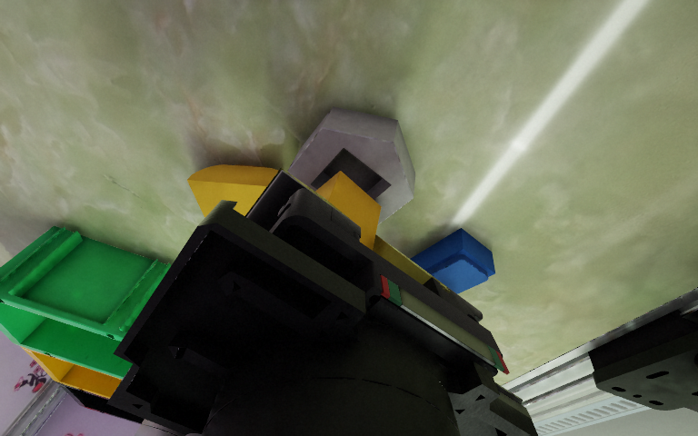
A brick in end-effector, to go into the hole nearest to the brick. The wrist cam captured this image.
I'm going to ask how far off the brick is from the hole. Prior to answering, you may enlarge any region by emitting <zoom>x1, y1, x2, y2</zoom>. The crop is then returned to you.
<zoom>280, 120, 430, 270</zoom>
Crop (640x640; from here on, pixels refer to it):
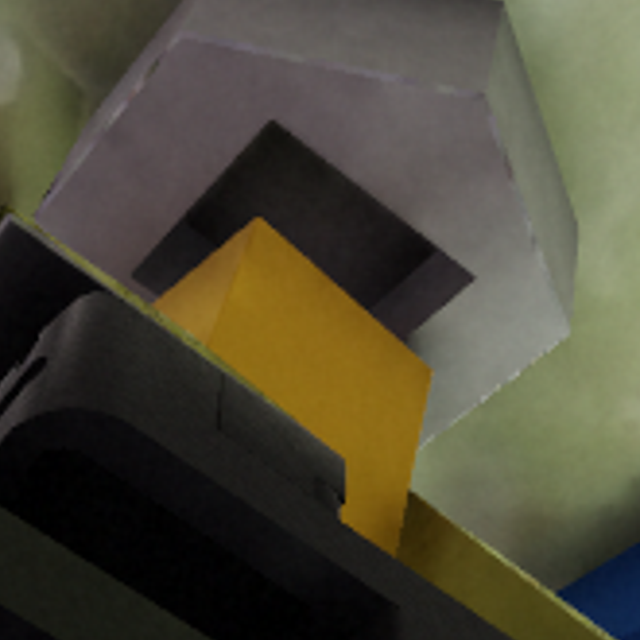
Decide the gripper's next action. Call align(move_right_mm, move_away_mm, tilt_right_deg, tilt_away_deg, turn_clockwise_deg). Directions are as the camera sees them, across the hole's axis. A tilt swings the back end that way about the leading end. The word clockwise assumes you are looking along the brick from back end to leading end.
align(0.5, -12.1, 0, 0, -5)
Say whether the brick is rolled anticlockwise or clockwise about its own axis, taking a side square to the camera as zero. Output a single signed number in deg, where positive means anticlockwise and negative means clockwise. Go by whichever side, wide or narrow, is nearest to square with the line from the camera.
-27
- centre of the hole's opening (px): (297, 276)
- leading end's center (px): (268, 354)
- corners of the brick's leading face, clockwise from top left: (109, 339), (258, 214), (434, 370), (277, 473)
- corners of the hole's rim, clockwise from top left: (271, 118), (477, 277), (320, 411), (128, 276)
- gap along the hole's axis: 3 mm
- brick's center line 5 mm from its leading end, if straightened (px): (260, 378)
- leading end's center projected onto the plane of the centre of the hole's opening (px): (272, 342)
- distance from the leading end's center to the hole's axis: 12 mm
